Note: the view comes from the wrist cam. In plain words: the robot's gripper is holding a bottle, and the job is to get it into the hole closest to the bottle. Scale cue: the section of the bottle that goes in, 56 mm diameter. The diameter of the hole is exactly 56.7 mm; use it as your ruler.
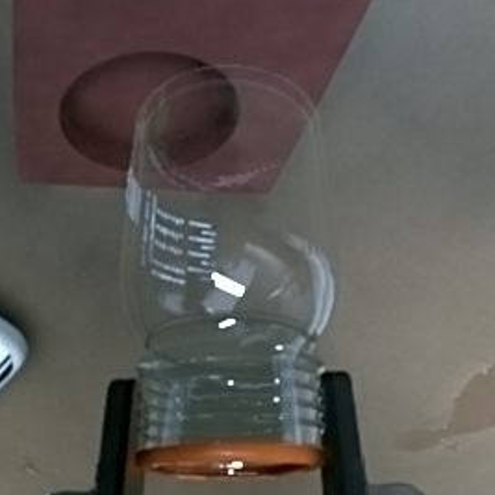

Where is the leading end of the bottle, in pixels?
(227, 125)

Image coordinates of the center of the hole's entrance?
(149, 119)

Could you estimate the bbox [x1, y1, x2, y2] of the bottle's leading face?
[141, 62, 314, 175]

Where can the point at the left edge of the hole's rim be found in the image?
(61, 129)

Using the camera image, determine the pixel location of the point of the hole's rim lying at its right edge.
(240, 108)

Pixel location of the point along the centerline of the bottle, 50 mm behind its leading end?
(229, 273)

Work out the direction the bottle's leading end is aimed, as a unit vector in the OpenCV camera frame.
[0.01, -0.76, 0.65]

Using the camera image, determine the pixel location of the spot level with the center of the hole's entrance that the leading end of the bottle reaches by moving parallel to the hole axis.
(225, 112)

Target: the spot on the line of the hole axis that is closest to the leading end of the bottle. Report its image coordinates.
(150, 131)

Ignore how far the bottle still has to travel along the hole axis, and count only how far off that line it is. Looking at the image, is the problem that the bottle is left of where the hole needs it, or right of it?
It's right of it.

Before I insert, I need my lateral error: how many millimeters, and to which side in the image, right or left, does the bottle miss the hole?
23.7 mm, right

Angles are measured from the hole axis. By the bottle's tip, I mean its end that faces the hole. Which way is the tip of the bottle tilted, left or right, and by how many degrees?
Right, 7 degrees

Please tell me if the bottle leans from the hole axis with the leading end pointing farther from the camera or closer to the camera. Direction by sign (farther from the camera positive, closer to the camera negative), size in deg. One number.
1
